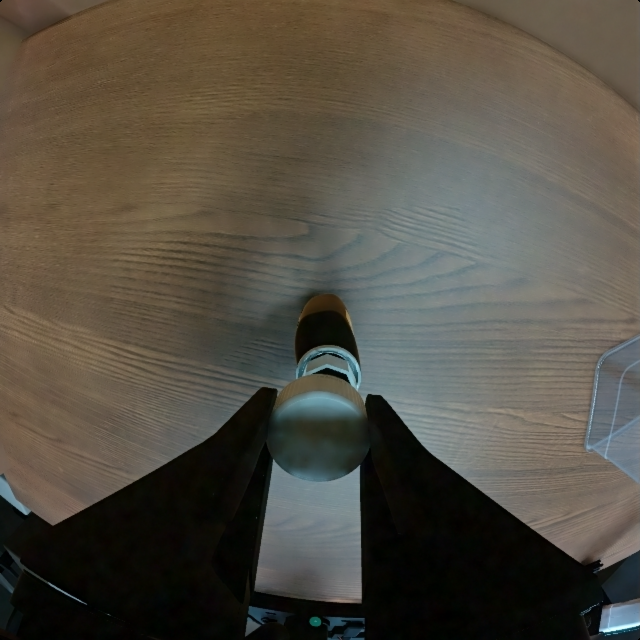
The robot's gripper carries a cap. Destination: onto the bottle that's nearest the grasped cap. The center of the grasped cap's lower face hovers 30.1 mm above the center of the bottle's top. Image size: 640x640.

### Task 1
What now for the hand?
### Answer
Tilt the cap's tail end 7° away from the camera, pivoting on its leading end. Move the cap 2.6 mm right and 5.3 mm away from the camera. Then push it straight on.
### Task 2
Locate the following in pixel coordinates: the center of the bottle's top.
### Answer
[327, 391]
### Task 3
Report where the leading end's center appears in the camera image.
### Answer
[319, 418]
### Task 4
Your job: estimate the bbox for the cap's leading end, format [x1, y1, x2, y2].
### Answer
[272, 373, 366, 457]
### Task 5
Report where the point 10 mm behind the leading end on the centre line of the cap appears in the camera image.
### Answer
[318, 432]
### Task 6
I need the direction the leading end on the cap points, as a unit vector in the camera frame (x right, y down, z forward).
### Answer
[0.02, -0.11, 0.99]
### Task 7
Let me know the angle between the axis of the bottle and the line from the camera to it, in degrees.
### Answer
26
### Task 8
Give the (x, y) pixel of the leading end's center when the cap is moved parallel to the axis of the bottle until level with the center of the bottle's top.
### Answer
[321, 379]
